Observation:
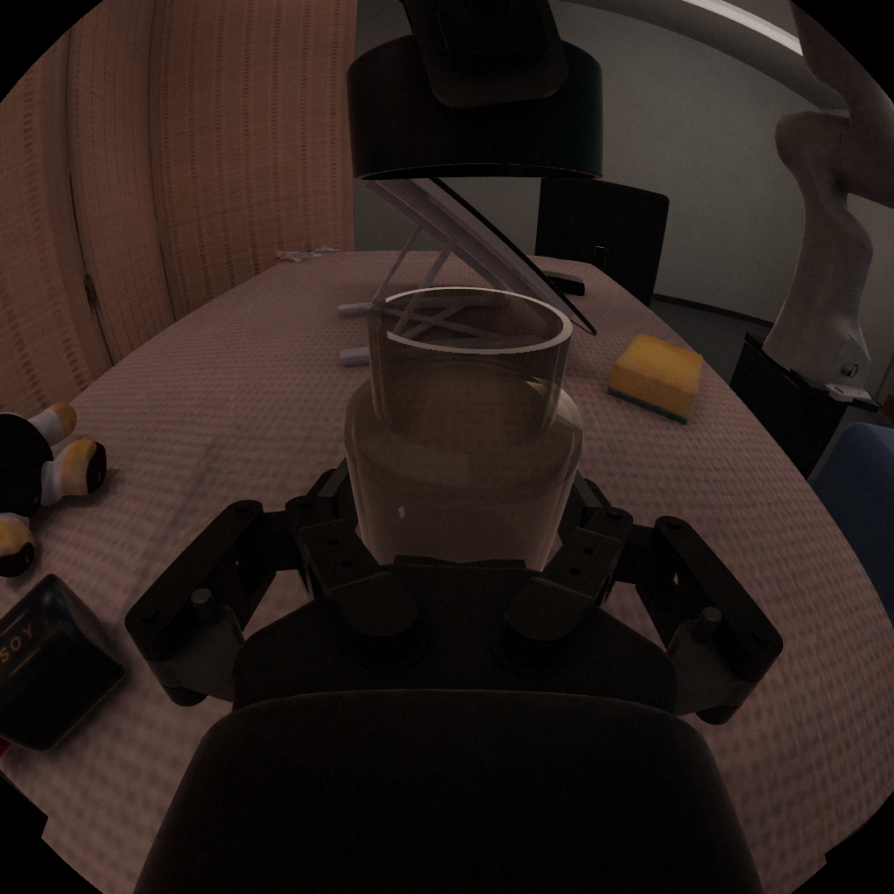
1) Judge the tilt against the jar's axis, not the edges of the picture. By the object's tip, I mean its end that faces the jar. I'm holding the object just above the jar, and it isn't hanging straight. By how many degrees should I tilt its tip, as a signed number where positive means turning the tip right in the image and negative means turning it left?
-3.7°

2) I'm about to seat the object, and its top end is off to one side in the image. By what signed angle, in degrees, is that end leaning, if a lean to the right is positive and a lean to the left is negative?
-3.7°

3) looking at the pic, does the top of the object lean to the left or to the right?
left
